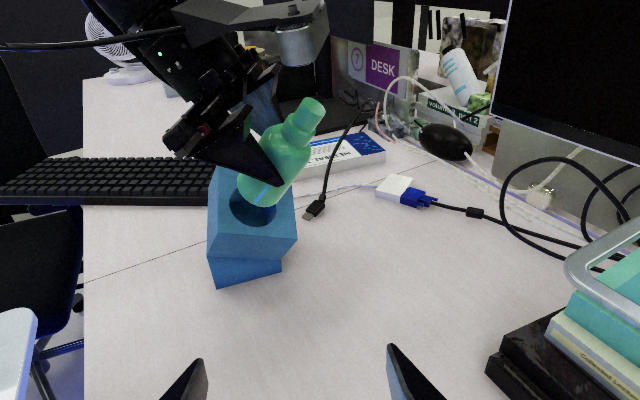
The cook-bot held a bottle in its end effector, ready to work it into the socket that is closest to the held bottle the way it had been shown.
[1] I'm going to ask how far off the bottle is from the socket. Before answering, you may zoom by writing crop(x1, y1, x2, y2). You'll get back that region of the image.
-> crop(190, 80, 380, 270)
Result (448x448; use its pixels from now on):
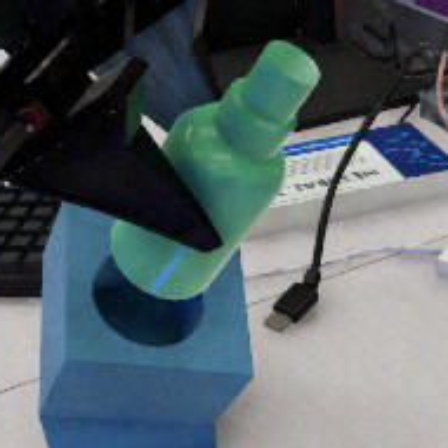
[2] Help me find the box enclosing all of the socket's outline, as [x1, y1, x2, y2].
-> [92, 247, 204, 347]
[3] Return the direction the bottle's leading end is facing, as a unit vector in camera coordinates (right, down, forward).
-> [-0.51, 0.58, 0.63]
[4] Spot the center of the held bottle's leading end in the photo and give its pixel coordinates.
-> (160, 256)
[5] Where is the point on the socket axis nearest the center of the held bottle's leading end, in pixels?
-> (175, 251)
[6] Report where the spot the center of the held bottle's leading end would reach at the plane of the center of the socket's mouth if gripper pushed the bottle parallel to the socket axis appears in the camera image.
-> (135, 301)
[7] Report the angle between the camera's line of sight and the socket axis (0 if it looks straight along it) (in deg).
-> 35°
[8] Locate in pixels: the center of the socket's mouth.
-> (149, 296)
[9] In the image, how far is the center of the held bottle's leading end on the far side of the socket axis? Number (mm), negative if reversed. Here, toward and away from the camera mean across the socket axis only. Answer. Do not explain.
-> -6.5
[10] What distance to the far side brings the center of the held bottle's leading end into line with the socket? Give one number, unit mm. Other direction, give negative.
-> 6.5
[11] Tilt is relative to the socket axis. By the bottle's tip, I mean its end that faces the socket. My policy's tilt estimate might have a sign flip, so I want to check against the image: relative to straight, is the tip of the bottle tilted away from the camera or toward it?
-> The tip is tilted toward the camera.
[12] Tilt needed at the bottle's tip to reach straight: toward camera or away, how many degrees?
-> Away, 8°
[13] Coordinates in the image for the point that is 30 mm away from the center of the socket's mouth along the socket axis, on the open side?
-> (169, 261)
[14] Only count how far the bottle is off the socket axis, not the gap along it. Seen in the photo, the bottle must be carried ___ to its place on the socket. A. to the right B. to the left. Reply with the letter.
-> A
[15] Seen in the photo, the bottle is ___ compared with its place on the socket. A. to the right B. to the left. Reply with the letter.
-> B
